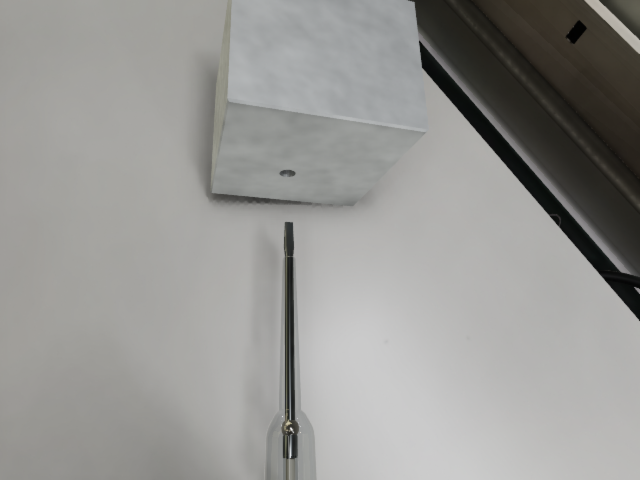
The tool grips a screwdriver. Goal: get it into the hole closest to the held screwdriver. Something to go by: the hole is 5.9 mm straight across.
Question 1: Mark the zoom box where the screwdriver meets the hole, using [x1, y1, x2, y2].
[210, 130, 410, 330]
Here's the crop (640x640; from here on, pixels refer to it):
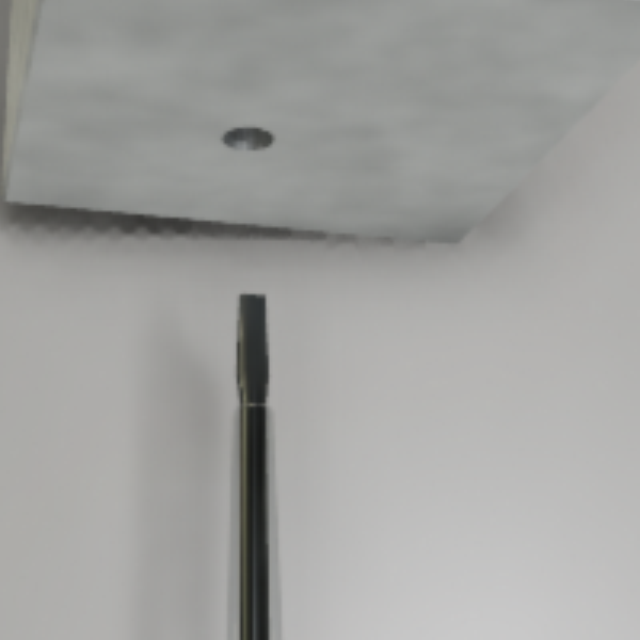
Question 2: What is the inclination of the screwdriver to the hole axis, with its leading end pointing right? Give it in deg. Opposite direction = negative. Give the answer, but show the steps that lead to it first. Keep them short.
Leading end at (252, 295)
30 mm back along its center line: (254, 564)
If it were straight, that would be at (253, 573)
The difference has a component of 0.5 px right
At about 10.02 px/mm, that's 0.5 / 10.02 = 0.0 mm
Its rear end leans asin(0.0 / 30) = 0° that way
=> 0
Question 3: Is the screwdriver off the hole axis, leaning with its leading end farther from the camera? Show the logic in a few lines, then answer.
If it were straight, the screwdriver would be seen about 70° from end-on
It's seen about 62° from end-on
Its rear end leans 70 - 62 = 8° closer to the camera, so its leading end points farther from the camera
=> yes
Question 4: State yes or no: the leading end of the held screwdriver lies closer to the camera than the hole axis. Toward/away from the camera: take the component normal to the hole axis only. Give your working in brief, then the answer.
Leading end at (252, 295), hole at (248, 139)
Gap along the axis ≈ 19.3 mm
Pushed straight in, it lands at (251, 132)
Its miss has a component of 6.1 px closer to the camera
Scale that way ≈ 4.01 px/mm
Offset = 6.1 / 4.01 = 1.5 mm
=> yes
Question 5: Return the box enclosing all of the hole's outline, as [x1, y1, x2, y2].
[222, 127, 274, 150]
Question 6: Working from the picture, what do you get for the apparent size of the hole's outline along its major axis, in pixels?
52
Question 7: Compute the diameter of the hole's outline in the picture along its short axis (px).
23
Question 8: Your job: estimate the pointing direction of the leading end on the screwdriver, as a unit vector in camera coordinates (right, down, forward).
[-0.04, -0.90, 0.43]
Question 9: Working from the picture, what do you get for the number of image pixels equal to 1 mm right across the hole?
8.9
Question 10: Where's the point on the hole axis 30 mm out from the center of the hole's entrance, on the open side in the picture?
(249, 394)
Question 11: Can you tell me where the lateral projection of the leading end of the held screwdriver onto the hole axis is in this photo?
(248, 300)
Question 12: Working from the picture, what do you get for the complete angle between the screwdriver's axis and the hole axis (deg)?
8
